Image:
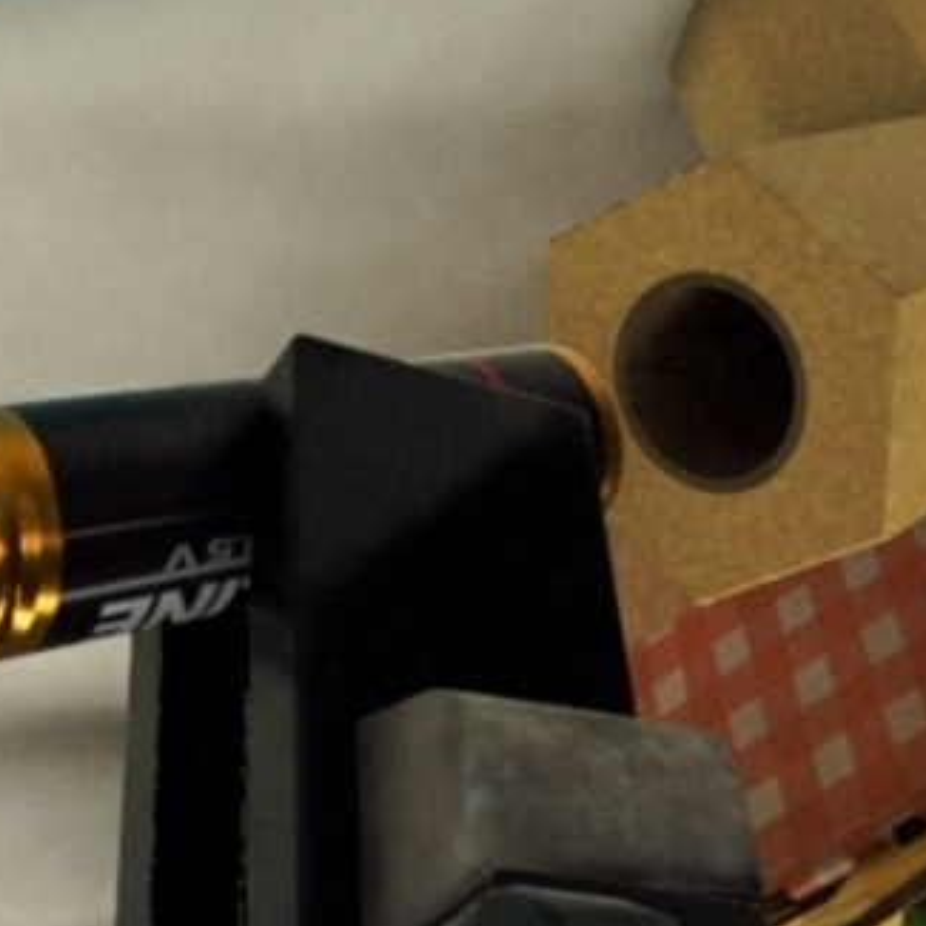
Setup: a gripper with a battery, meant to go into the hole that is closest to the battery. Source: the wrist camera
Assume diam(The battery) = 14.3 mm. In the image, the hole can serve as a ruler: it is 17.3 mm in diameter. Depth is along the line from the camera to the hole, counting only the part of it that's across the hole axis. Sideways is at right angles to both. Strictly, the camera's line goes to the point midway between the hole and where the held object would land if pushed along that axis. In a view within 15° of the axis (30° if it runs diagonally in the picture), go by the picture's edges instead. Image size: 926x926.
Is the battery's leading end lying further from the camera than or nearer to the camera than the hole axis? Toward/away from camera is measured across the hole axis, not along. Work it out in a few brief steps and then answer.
Leading end at (562, 439), hole at (707, 382)
Gap along the axis ≈ 28.2 mm
Pushed straight in, it lands at (743, 369)
Its miss has a component of 38.0 px nearer to the camera
Scale that way ≈ 9.8 px/mm
Offset = 38.0 / 9.8 = 3.9 mm
Final answer: nearer
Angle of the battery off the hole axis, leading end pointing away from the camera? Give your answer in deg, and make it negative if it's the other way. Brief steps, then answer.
Leading end at (562, 439)
30 mm back along its center line: (212, 497)
If it were straight, that would be at (285, 547)
The difference has a component of 63.2 px further from the camera
At about 11.65 px/mm, that's 63.2 / 11.65 = 5.4 mm
Its tail end leans asin(5.4 / 30) = 10° that way, so its leading end points nearer to the camera
Final answer: -10
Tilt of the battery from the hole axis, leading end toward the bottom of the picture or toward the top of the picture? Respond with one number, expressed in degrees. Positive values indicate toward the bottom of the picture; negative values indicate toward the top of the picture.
9
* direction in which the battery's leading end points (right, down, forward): [0.72, 0.00, 0.70]
